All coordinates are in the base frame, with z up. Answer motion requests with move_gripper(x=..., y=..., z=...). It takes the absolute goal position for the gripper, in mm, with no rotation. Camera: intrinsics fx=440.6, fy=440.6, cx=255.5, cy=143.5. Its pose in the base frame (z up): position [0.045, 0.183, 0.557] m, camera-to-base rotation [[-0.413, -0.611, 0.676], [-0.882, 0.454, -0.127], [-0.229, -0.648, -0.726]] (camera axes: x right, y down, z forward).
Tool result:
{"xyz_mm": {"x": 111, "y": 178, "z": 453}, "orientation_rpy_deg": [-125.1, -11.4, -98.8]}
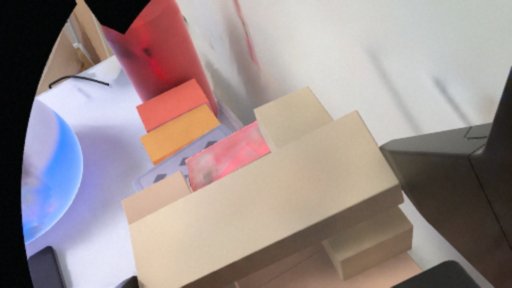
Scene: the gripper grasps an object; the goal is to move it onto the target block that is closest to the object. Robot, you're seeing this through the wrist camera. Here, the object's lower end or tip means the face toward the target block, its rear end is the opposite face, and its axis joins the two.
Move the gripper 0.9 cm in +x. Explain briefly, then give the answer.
Now at {"x": 111, "y": 178, "z": 453}
Move by {"x": 9, "y": 0, "z": 0}
x: 111 + 9 = 120
y: 178 + 0 = 178
z: 453 + 0 = 453
Answer: move_gripper(x=120, y=178, z=453)
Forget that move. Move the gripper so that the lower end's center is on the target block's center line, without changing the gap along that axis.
move_gripper(x=119, y=179, z=453)
